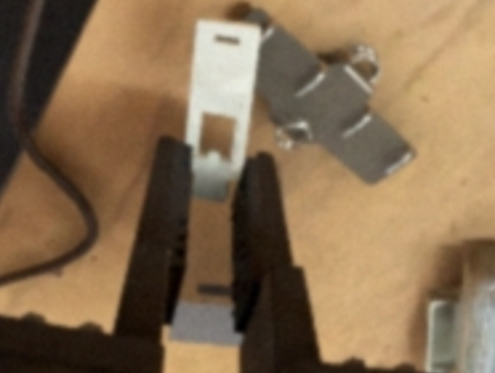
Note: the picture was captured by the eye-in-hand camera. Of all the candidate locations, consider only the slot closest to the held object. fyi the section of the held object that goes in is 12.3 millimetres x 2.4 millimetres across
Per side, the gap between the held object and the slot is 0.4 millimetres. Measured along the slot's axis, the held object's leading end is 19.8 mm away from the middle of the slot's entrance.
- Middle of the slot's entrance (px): (225,291)
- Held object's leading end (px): (209,198)
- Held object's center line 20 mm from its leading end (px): (218,112)
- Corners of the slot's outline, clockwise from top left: (197,283), (254,288), (254,299), (196,294)
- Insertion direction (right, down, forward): [-0.11, 0.74, 0.66]
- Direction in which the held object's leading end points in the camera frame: [-0.09, 0.88, 0.46]
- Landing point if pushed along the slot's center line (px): (199,258)

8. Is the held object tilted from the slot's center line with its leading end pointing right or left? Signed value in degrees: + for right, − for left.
3

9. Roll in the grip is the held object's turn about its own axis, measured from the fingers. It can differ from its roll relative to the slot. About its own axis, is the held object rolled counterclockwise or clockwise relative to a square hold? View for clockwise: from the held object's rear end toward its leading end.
Clockwise

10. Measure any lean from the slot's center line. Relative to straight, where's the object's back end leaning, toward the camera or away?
It's leaning away from the camera.

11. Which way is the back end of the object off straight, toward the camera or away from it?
Away from the camera, by 14°.

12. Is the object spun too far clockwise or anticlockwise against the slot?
clockwise

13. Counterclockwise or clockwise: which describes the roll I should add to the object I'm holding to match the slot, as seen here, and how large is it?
Counterclockwise, 12°.

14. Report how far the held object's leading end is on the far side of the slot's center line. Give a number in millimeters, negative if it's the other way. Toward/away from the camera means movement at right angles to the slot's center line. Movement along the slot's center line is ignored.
8
